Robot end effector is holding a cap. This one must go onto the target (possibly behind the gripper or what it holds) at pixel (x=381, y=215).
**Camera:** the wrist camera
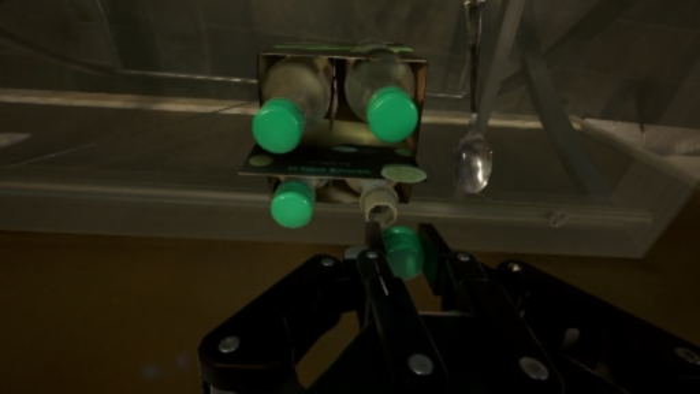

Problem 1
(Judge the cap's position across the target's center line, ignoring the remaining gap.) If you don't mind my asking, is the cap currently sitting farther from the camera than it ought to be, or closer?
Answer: farther
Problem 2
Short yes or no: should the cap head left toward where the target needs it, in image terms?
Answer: Yes
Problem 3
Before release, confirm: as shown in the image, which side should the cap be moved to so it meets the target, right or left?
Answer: Left
